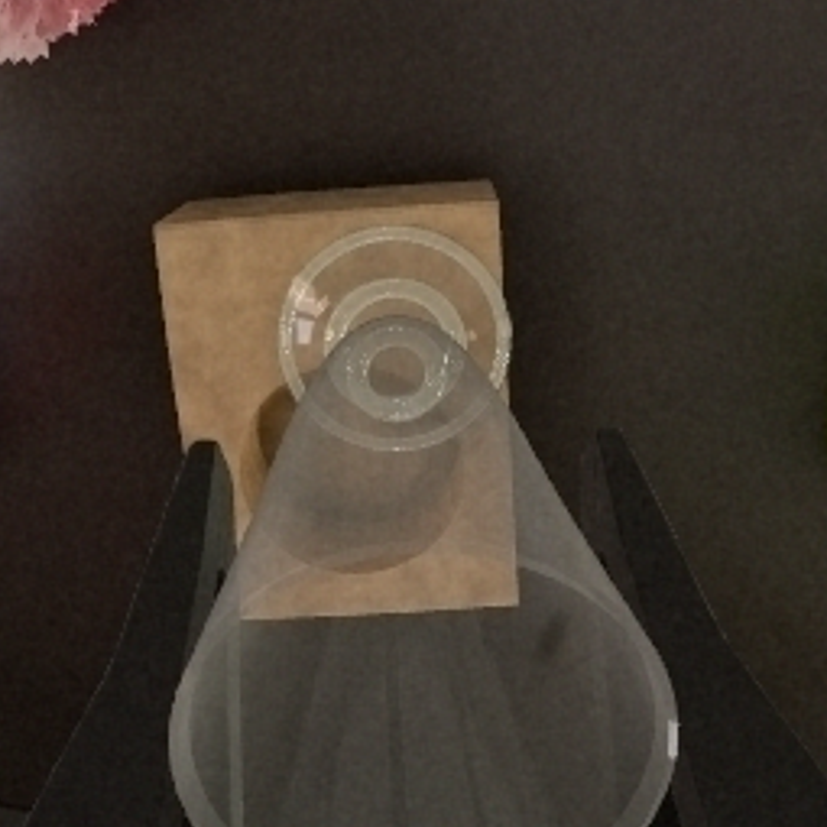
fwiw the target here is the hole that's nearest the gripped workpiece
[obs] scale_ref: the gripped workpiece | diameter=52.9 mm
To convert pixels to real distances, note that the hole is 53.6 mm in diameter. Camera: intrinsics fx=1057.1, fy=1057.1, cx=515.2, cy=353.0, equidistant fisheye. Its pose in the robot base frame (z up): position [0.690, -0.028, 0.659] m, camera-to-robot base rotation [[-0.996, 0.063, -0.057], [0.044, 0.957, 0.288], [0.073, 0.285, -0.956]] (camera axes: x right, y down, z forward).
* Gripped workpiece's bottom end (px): [394, 339]
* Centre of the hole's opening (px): [350, 473]
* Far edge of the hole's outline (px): [335, 572]
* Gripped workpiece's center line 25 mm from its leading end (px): [397, 372]
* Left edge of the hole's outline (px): [239, 454]
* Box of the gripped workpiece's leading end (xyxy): [276, 222, 511, 450]
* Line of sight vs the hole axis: 23 deg
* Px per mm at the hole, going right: 4.2
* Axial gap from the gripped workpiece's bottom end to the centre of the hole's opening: 1.8 mm
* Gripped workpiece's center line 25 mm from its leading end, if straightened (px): [389, 373]
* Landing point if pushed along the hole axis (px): [394, 337]
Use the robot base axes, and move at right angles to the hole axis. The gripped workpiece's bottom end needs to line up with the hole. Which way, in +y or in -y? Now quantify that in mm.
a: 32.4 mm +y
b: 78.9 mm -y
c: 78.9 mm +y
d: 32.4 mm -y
a
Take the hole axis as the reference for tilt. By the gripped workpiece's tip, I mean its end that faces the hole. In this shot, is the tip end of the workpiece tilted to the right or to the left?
It's tilted to the left.
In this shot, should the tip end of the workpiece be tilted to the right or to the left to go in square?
It should be tilted to the right.
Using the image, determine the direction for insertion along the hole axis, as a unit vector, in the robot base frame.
[0.00, 0.00, -1.00]
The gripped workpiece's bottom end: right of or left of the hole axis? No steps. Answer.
Right
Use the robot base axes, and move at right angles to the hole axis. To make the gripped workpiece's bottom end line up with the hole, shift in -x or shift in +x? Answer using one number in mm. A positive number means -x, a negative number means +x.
-13.0
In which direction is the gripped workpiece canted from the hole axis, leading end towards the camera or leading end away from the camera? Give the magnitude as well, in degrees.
1 deg away
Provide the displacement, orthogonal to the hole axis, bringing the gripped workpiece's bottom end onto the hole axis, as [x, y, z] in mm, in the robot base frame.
[13.0, 32.4, 0.0]
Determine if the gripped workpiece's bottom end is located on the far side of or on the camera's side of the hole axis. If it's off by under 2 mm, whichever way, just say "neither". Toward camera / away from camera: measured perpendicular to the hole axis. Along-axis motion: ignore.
Camera's side
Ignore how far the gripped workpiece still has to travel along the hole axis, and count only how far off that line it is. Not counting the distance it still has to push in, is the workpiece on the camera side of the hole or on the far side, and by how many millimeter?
On the camera side, 34.6 mm.
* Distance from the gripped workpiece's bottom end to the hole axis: 34.9 mm
